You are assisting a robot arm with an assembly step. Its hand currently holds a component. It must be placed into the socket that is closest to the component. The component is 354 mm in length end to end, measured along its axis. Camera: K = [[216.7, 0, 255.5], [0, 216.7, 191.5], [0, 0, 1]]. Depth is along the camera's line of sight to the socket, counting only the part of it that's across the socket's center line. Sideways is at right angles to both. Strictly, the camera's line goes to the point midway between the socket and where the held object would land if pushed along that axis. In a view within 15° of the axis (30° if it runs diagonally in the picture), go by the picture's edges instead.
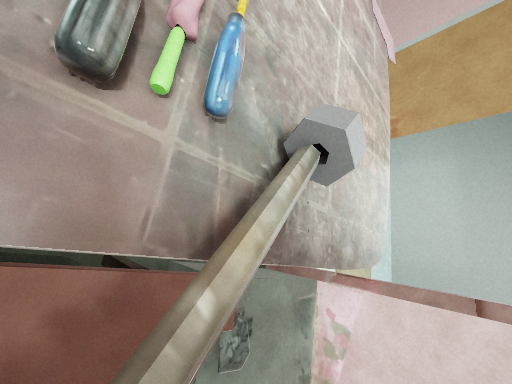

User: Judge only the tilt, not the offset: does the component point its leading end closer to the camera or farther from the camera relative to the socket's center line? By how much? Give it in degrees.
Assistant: 7° farther
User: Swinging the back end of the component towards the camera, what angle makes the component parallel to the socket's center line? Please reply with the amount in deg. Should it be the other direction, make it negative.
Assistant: -7
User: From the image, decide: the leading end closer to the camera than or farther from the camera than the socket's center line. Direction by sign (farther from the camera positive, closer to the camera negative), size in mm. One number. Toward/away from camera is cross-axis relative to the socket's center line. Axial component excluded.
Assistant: 2.4
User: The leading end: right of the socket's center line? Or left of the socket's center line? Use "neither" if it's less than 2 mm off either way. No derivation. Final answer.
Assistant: left
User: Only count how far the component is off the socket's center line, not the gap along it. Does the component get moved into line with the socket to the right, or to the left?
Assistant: right
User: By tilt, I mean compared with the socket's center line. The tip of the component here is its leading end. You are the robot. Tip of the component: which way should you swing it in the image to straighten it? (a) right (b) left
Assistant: a
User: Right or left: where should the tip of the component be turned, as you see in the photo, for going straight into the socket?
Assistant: right
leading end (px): (309, 154)
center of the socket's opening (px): (316, 154)
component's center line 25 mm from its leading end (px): (300, 167)
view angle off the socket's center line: 35°
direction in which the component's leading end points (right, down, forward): [0.46, -0.54, 0.71]
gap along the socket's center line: 3.2 mm
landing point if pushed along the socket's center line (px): (310, 153)
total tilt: 8°
